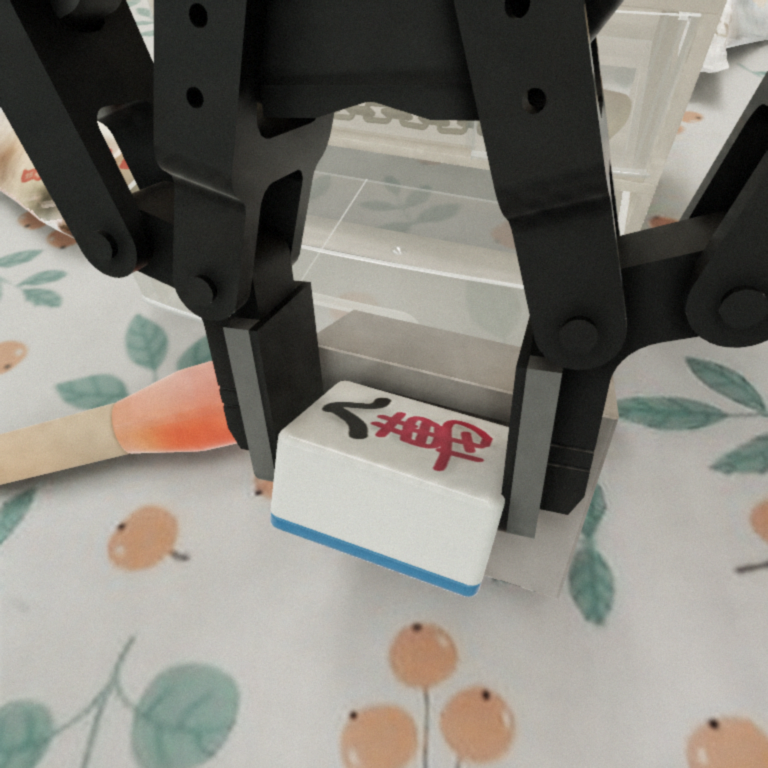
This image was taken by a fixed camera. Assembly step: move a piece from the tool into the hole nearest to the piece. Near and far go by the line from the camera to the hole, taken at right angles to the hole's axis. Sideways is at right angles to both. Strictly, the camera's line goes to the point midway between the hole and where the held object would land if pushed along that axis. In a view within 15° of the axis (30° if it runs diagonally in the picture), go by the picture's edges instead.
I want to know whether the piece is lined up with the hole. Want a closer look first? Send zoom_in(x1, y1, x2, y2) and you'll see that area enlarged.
zoom_in(270, 310, 590, 630)
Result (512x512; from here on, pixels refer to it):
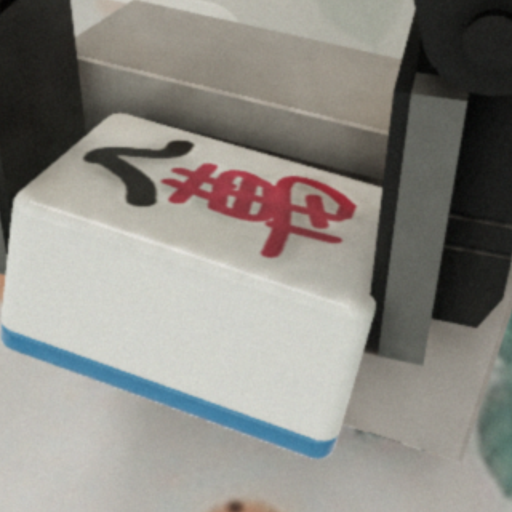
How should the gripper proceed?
Shift the piece 2 mm away from the camera. Then guide it straight in.
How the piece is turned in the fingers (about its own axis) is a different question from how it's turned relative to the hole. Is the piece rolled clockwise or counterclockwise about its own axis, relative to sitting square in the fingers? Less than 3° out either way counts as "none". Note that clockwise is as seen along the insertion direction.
Clockwise
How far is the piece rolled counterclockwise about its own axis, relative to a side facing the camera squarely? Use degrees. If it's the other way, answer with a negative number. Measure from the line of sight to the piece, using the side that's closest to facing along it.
17
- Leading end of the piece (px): (239, 212)
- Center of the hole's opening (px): (239, 215)
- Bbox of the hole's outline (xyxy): [94, 109, 407, 322]
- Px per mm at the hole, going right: 6.8
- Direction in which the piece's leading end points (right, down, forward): [0.31, -0.33, 0.89]
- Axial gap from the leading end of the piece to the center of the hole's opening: 2 mm
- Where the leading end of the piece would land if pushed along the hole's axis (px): (242, 206)
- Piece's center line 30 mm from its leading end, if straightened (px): (173, 325)
